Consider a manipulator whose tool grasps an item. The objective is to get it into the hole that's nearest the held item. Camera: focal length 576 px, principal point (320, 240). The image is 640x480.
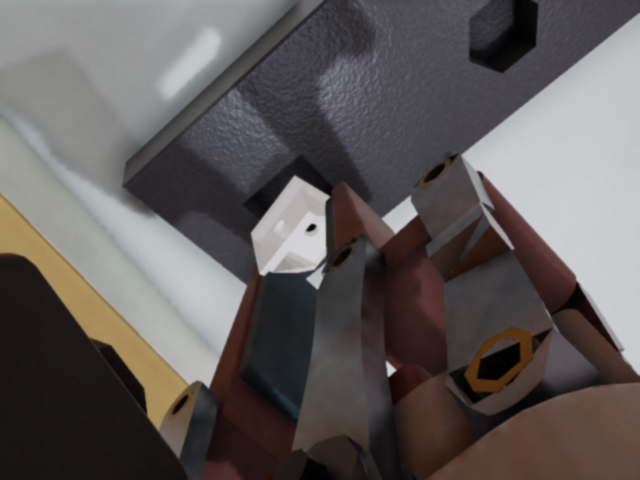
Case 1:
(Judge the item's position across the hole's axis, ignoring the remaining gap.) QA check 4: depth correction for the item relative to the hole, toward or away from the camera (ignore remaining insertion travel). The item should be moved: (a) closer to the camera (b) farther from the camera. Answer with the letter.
a

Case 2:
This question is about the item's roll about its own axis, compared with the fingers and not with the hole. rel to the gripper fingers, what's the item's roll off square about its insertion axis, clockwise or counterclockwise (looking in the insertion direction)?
counterclockwise

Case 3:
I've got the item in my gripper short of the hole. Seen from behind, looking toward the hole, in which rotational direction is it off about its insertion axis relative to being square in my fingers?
Counter-clockwise

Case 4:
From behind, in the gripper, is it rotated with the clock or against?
against

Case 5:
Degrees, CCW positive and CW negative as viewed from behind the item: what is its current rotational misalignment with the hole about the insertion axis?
13°
